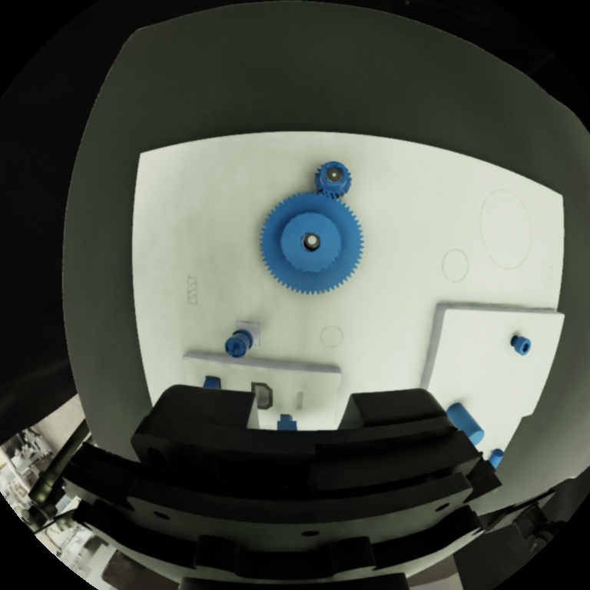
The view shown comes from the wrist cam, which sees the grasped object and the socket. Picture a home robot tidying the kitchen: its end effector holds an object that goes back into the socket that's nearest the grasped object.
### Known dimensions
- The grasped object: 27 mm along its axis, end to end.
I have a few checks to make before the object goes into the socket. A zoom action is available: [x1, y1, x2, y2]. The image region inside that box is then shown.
[240, 370, 340, 470]
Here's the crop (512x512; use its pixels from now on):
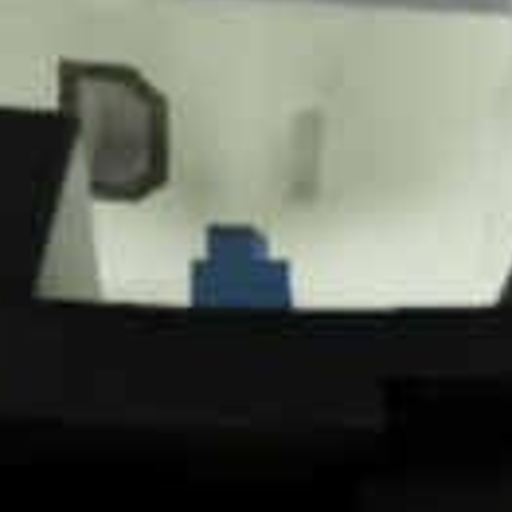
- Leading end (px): (236, 272)
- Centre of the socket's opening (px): (113, 136)
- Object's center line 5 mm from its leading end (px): (236, 295)
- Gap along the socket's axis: 13.0 mm
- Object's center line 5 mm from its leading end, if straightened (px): (231, 296)
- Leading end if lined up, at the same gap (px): (92, 189)
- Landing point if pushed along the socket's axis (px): (247, 216)

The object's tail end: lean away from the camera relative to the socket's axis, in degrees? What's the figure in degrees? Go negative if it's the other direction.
-3

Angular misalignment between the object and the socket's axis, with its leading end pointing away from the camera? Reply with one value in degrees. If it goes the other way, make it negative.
3

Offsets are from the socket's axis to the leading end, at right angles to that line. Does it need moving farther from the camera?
No.

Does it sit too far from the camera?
Yes.

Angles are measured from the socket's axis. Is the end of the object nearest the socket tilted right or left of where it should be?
left

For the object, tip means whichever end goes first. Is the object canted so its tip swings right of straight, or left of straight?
Left
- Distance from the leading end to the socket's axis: 22.7 mm
